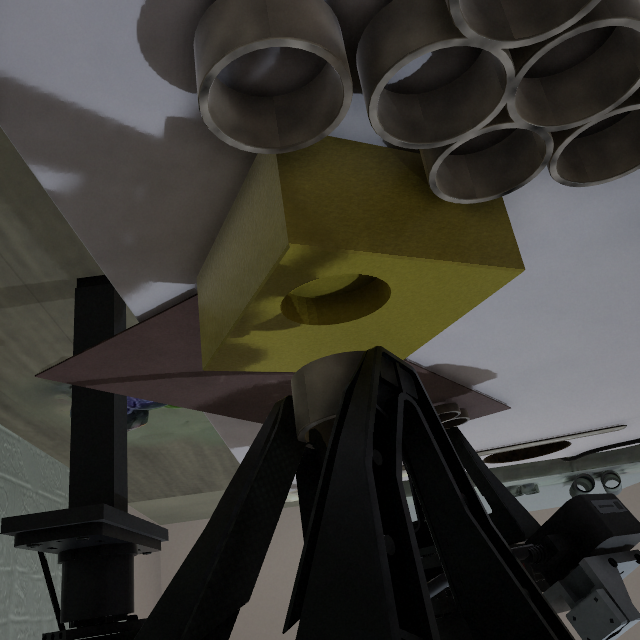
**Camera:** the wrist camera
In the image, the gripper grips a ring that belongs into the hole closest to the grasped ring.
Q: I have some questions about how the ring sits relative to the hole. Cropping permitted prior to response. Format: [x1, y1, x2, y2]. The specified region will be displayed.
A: [230, 240, 410, 420]
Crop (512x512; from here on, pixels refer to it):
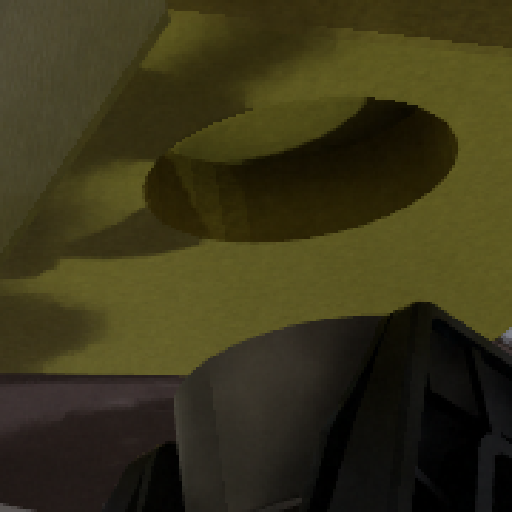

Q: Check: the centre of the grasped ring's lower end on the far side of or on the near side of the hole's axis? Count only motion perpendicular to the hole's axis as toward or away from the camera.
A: far side

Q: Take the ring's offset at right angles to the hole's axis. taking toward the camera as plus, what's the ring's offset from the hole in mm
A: -2.8 mm

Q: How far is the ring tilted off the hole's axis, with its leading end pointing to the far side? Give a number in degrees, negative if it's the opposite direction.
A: 5

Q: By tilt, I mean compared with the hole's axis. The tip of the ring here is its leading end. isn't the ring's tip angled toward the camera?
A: no
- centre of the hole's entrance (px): (301, 175)
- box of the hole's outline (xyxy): [143, 96, 457, 243]
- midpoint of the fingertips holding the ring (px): (340, 434)
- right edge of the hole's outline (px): (458, 148)
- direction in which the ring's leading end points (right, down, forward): [-0.12, -0.86, 0.49]
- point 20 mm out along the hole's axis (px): (340, 404)
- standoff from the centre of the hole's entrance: 17.7 mm
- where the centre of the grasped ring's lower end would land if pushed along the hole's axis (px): (299, 190)
